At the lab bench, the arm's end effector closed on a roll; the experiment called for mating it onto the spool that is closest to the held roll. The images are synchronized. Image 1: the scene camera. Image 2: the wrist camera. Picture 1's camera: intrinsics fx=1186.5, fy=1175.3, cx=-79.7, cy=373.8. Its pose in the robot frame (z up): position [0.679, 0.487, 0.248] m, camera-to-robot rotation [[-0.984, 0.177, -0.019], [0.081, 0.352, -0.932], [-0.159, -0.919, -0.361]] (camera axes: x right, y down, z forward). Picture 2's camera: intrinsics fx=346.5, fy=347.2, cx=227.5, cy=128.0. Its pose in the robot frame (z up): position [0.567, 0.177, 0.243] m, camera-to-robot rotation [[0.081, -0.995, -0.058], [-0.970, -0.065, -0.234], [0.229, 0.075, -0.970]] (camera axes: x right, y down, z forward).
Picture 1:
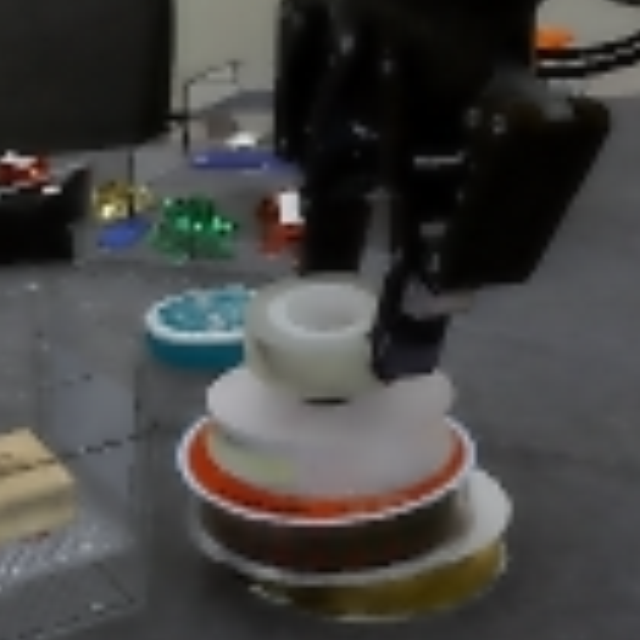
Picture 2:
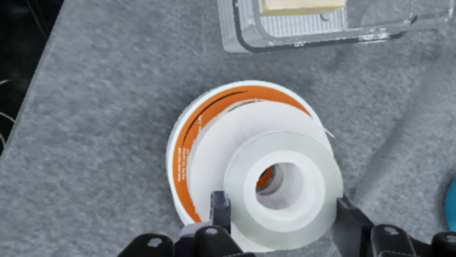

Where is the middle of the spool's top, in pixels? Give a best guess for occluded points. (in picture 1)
(326, 392)
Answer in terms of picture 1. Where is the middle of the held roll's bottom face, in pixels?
(324, 355)
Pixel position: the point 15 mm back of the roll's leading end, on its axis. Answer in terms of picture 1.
(325, 319)
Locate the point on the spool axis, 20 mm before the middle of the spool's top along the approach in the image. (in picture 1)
(324, 340)
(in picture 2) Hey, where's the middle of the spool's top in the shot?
(266, 177)
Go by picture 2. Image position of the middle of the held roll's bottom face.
(276, 184)
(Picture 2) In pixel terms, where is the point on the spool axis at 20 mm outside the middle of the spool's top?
(280, 186)
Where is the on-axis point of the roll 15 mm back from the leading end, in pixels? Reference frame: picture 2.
(282, 190)
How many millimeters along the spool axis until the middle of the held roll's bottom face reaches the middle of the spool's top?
14 mm
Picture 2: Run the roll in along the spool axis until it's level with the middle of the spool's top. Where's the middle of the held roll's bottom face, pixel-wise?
(267, 178)
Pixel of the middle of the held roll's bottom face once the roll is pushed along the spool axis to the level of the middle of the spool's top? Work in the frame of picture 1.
(326, 392)
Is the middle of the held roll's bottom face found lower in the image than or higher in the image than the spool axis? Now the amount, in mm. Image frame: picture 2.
0 mm
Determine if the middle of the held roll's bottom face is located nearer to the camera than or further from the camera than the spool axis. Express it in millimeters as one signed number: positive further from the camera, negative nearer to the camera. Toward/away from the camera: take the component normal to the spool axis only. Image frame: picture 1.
0
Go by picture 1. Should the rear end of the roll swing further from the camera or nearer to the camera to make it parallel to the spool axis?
Further
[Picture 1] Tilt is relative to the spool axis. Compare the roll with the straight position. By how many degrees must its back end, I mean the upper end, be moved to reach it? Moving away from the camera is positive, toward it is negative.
+12°
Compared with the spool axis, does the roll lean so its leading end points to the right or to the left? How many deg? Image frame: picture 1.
Left, 2°
